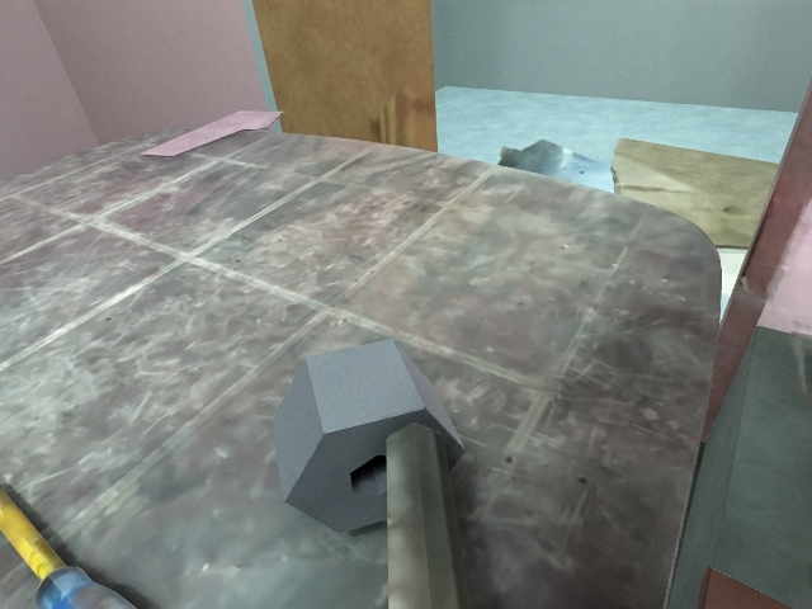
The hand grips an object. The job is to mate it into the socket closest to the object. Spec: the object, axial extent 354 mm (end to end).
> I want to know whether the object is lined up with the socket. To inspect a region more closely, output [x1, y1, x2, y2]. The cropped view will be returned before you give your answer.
[310, 329, 590, 609]
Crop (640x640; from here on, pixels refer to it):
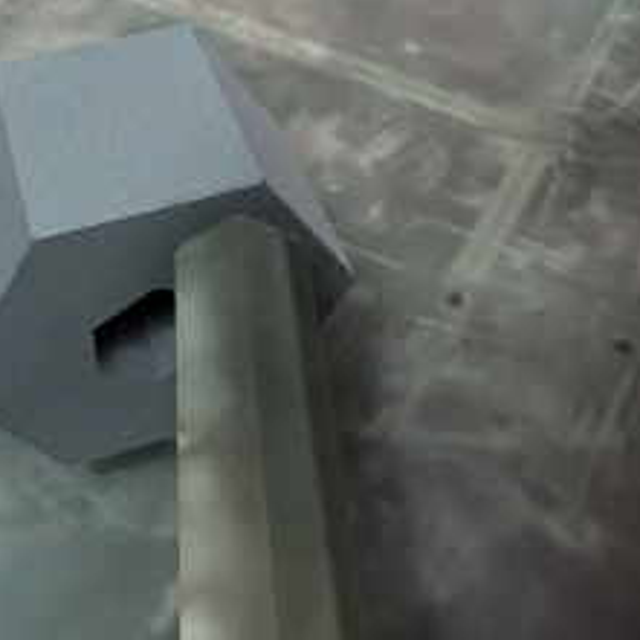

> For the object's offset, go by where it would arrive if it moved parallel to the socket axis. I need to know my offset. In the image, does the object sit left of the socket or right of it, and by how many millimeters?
Right of it, 15.5 mm

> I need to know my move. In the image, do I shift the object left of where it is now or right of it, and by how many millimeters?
Left of it, 15.5 mm
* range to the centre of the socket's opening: 19.3 cm
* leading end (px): (239, 264)

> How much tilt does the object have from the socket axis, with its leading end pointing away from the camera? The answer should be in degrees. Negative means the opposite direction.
11

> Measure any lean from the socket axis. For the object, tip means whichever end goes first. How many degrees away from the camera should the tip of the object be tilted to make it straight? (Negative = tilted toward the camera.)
-11°
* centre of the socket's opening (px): (158, 335)
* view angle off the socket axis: 55 degrees
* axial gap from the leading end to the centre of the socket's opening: 3.2 mm
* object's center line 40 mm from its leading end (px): (260, 501)
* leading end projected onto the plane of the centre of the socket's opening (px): (233, 248)

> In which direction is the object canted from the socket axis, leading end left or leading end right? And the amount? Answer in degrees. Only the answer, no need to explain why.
right, 13 degrees

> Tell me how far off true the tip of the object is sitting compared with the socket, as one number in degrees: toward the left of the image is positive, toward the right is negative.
-13°

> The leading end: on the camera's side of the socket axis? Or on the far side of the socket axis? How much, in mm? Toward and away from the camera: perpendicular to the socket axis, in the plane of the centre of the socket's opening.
camera's side, 13.5 mm

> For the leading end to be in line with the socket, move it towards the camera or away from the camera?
away
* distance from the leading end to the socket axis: 20.6 mm
